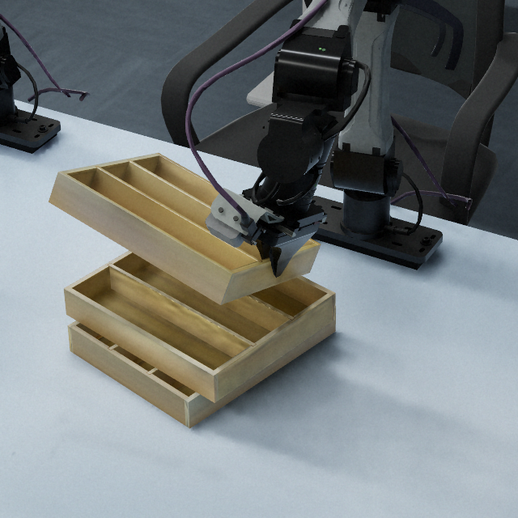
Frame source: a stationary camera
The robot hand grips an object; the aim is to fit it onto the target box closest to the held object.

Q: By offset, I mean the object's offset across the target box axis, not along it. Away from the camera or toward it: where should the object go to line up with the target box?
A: Toward it
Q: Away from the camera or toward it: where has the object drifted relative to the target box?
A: Away from it
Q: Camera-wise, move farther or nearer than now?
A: Nearer
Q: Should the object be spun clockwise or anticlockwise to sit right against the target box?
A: clockwise
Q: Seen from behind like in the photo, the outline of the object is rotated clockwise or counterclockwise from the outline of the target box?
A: counterclockwise
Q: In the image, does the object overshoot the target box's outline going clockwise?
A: No.
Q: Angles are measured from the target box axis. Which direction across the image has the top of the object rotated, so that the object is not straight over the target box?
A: Right
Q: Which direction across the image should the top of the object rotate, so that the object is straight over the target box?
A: Left
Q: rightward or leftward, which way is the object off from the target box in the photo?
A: leftward
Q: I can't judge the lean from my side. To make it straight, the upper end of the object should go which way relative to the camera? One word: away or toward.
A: toward
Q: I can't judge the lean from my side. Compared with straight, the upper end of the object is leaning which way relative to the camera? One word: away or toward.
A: away
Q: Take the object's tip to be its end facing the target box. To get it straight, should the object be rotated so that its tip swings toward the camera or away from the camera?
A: Away from the camera
